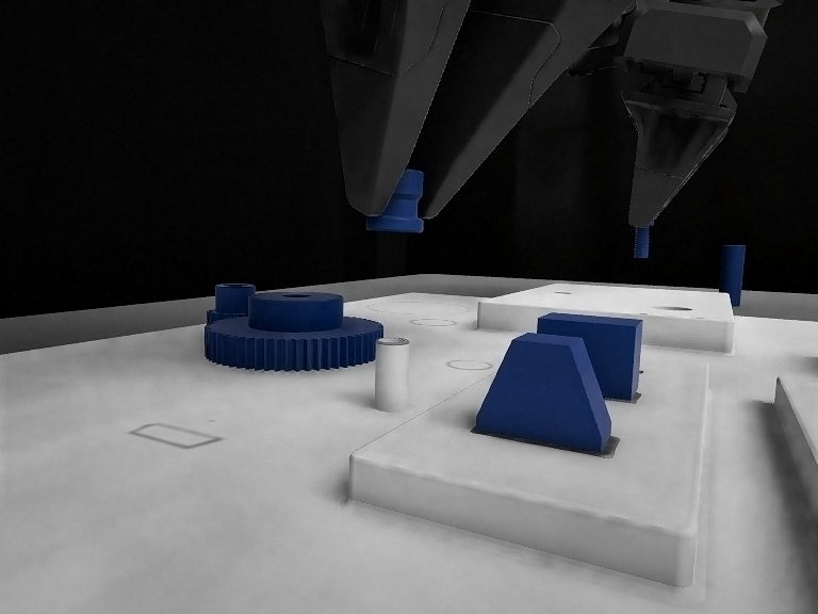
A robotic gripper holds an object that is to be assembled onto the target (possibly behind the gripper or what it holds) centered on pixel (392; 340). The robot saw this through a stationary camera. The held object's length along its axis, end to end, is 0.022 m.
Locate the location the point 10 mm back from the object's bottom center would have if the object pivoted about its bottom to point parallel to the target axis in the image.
(395, 191)

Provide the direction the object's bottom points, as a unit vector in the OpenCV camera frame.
[-0.05, 0.99, 0.13]

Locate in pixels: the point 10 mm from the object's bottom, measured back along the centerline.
(396, 191)

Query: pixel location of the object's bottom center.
(394, 231)

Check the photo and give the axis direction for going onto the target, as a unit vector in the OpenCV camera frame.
[-0.02, 0.99, 0.12]

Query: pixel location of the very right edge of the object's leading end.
(422, 232)

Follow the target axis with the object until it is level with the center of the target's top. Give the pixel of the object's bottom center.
(392, 334)

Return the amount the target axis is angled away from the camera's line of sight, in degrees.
80°

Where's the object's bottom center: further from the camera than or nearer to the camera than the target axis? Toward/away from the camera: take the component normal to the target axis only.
further

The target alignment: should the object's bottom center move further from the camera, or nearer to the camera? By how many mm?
nearer, 8 mm

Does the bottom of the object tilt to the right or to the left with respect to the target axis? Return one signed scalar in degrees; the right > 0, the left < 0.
-1

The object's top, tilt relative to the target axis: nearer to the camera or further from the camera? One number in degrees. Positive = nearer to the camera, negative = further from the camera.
1

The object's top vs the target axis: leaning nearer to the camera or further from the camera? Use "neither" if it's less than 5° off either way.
neither
